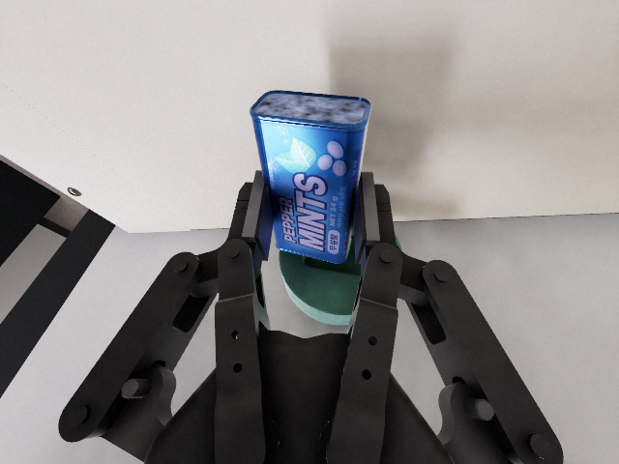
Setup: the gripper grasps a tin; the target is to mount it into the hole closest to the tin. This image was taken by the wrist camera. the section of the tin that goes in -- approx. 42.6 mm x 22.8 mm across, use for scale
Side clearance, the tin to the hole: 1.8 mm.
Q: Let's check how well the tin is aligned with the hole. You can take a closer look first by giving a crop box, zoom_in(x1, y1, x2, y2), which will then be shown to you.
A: zoom_in(140, 50, 430, 340)
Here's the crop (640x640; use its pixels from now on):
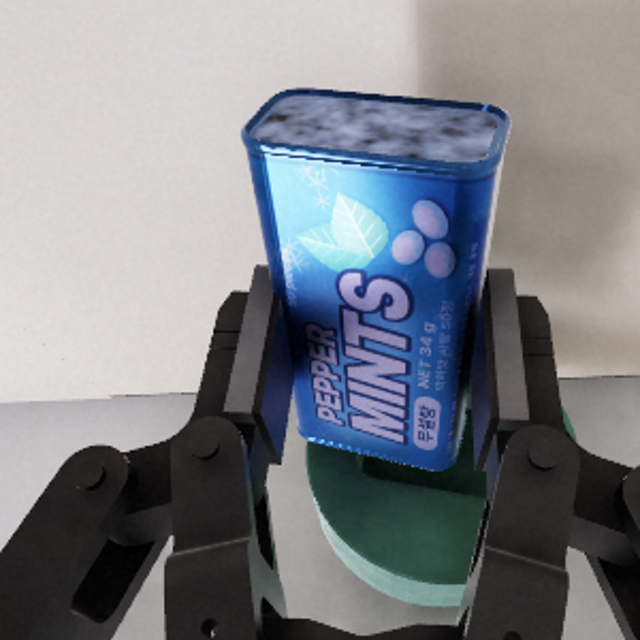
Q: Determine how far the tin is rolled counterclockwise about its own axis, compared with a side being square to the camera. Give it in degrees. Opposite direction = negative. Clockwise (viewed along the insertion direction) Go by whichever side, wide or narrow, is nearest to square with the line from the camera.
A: -16
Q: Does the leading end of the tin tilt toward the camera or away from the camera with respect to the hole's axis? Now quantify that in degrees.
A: toward, 10°
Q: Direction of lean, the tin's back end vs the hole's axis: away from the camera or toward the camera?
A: away
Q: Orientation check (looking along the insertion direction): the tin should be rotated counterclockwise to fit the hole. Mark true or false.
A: True
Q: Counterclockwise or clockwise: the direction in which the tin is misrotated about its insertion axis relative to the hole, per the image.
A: clockwise
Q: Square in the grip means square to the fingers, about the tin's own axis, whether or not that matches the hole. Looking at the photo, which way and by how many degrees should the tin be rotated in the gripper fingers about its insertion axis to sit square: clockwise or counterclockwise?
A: counterclockwise, 13°
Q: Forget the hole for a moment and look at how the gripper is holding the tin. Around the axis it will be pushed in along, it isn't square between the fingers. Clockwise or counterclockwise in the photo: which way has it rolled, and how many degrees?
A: clockwise, 13 degrees
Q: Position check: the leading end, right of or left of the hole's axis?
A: left
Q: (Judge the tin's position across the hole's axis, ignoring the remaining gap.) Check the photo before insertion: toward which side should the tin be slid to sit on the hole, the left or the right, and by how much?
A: The right, 16.8 mm
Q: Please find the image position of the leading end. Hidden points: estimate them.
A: (381, 422)
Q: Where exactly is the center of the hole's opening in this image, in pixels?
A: (441, 445)
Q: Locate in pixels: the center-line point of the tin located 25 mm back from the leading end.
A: (381, 354)
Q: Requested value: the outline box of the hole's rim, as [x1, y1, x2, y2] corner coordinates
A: [351, 393, 528, 504]
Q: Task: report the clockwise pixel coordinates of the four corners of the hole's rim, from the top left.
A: (370, 393), (528, 418), (521, 504), (351, 474)
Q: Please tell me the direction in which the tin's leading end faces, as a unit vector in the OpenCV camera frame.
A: [0.01, 0.65, 0.76]
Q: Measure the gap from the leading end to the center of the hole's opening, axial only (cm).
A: 1.31 cm
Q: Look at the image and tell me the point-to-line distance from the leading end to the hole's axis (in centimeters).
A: 1.69 cm
